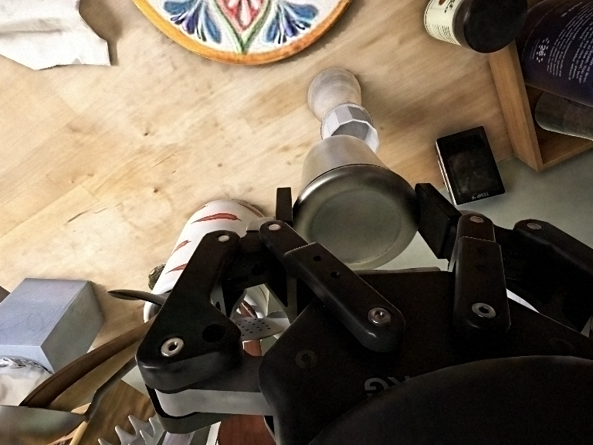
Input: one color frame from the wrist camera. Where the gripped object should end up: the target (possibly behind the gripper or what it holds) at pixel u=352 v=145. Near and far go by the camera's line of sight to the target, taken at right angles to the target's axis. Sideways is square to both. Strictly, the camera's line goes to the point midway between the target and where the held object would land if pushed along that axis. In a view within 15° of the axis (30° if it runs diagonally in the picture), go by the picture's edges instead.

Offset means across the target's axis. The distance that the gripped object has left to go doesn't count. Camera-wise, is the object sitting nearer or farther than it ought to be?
nearer

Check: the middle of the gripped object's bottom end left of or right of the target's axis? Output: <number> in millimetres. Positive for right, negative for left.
-15

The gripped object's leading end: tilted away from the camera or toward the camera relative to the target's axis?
Toward

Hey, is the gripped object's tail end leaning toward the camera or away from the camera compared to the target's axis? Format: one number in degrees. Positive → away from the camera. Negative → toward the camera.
3.0
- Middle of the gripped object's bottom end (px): (339, 170)
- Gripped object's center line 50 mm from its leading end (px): (351, 214)
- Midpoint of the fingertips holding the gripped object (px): (349, 198)
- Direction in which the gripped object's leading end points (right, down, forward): [-0.03, -0.59, 0.81]
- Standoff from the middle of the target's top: 60 mm
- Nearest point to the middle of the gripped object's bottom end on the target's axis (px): (365, 178)
